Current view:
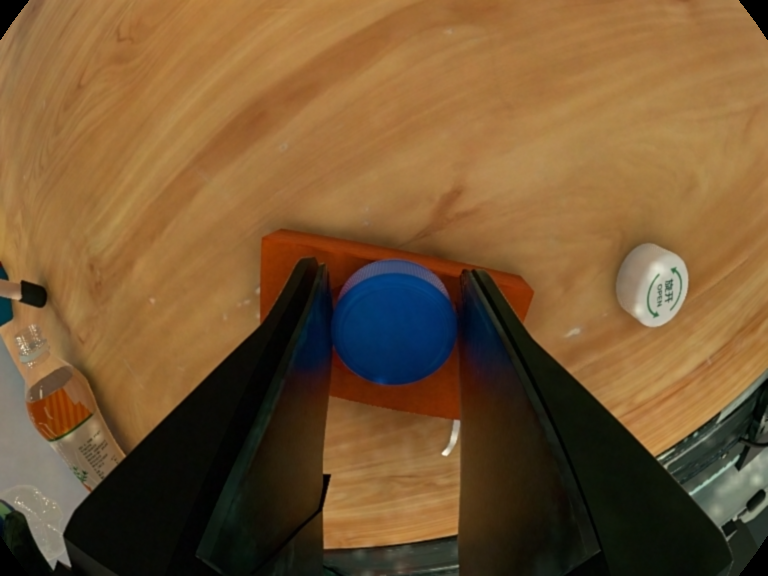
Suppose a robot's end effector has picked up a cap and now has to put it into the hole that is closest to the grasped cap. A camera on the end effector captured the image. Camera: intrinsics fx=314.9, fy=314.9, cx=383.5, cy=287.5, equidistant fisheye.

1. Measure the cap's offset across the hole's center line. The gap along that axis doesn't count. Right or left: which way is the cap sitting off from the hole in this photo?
right
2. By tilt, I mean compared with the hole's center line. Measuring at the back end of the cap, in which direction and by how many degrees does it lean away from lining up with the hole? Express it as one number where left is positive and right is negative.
-5°
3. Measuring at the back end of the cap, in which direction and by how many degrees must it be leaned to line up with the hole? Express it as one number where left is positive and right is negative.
+5°
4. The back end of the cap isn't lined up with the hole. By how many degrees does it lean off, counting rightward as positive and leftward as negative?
+5°
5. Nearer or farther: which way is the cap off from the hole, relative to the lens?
Nearer
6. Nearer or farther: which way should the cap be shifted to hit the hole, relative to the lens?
Farther
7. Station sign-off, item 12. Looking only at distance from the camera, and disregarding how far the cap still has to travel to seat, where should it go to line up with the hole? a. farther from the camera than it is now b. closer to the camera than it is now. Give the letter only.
a
